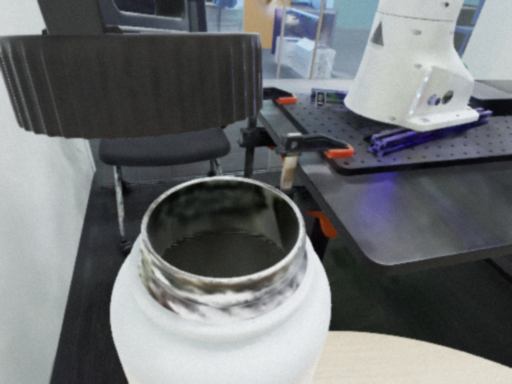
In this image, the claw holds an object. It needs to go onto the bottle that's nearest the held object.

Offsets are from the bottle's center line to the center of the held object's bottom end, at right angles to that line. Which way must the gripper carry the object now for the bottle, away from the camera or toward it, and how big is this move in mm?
Toward the camera, 11.9 mm.
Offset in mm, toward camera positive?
-11.9 mm
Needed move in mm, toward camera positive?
11.9 mm
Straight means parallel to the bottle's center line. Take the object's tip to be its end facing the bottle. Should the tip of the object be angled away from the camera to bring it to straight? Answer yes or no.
yes
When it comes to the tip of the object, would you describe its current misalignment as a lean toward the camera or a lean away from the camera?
Toward
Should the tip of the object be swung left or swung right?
It should be swung left.
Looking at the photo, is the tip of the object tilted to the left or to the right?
To the right.
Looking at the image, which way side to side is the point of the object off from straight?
Right
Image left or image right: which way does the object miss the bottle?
Image left
